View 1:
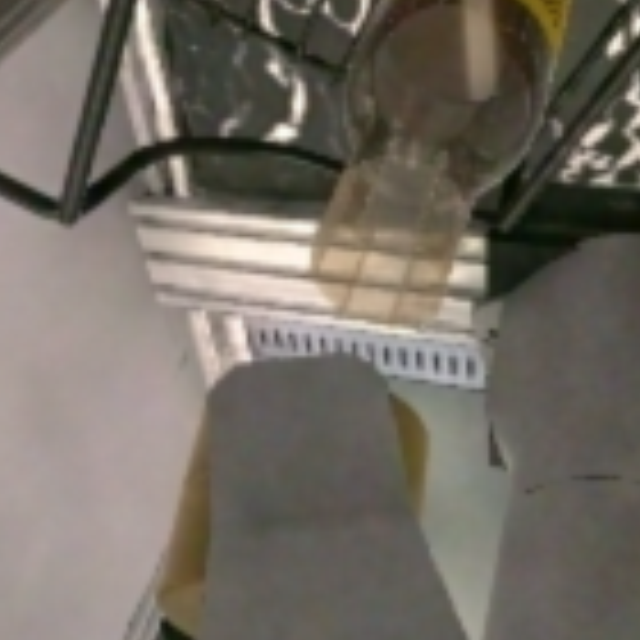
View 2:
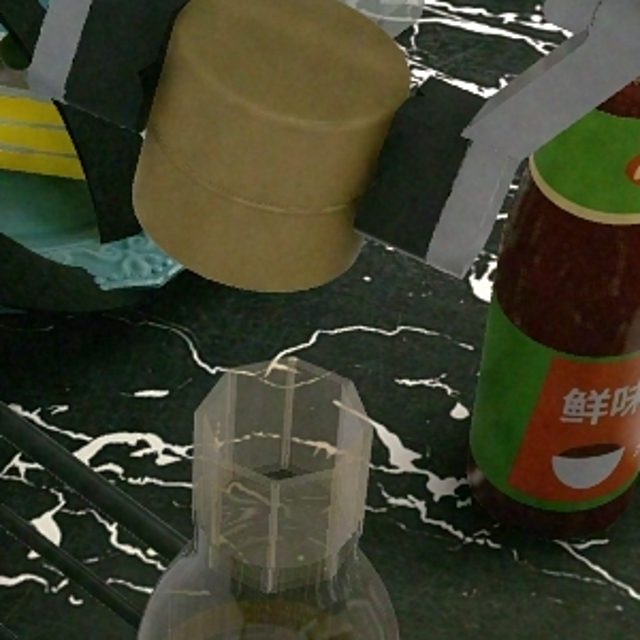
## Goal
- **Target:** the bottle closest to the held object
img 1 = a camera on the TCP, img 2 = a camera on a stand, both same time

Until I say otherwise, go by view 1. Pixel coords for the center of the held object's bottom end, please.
(315, 423)

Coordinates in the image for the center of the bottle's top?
(376, 276)

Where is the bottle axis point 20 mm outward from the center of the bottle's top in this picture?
(342, 369)

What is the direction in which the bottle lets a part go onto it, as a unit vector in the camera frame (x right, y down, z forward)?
[0.32, -0.62, 0.72]

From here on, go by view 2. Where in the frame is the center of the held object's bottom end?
(248, 216)

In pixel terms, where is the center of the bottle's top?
(284, 420)

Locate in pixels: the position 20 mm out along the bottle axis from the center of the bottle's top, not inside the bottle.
(291, 318)

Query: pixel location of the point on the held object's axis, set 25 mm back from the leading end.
(293, 56)

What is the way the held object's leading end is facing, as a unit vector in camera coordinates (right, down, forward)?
[-0.29, 0.75, 0.59]

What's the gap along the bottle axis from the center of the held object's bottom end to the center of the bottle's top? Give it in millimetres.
35.1 mm

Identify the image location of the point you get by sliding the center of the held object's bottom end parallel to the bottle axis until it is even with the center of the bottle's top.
(239, 403)

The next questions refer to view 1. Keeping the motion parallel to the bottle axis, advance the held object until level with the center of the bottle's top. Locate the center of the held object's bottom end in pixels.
(382, 247)

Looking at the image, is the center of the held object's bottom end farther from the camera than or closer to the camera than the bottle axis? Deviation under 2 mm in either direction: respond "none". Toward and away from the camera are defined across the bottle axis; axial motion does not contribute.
Closer

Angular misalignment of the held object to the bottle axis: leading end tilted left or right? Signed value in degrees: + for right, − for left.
-9.6

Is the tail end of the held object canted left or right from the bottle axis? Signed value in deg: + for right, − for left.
9.6

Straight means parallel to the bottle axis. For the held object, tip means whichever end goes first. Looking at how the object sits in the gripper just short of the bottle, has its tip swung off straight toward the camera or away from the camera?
Its tip has swung 6.3° toward the camera.

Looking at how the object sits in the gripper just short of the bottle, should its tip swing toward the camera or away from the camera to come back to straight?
Its tip should swing 6.3° away from the camera.

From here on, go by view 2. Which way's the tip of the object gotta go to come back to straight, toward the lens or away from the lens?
Away

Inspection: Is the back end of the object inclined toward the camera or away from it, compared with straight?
The back end is inclined 5.1° away from the camera.

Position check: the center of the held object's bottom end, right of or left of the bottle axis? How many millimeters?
Left, 6.1 mm

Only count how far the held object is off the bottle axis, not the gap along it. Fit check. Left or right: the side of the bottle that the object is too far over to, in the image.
Left

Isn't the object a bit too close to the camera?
No

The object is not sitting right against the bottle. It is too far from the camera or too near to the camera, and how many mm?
Too far from the camera, by 2.8 mm.
